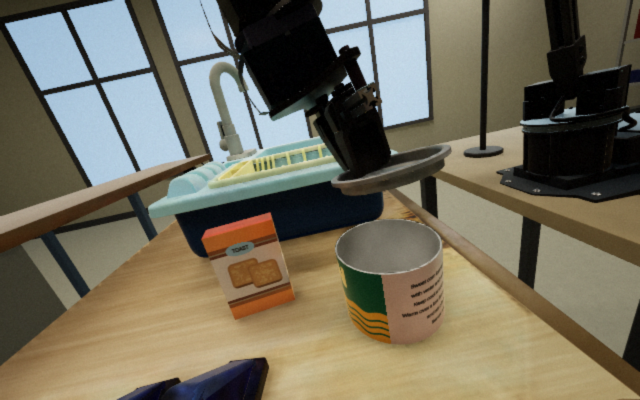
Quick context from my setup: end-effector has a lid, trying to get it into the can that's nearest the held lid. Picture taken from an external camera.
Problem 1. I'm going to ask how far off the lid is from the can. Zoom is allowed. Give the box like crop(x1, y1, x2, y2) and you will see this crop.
crop(270, 80, 520, 330)
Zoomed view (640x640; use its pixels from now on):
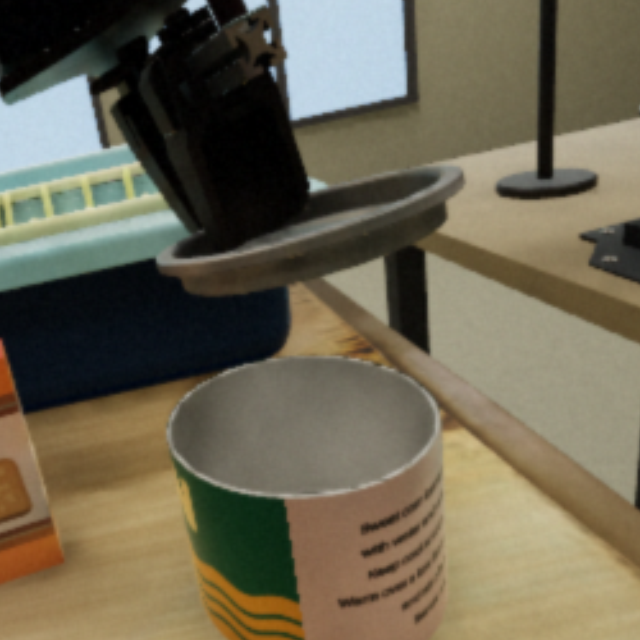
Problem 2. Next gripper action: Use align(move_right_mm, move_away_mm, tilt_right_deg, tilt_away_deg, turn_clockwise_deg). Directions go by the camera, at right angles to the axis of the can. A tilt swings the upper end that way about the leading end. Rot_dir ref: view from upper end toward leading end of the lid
align(-7.2, -4.1, 8, -6, 0)
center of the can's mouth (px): (295, 413)
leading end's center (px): (307, 250)
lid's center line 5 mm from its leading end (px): (301, 229)
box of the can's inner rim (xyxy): [172, 357, 434, 493]
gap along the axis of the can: 39.9 mm
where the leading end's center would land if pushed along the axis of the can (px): (324, 402)
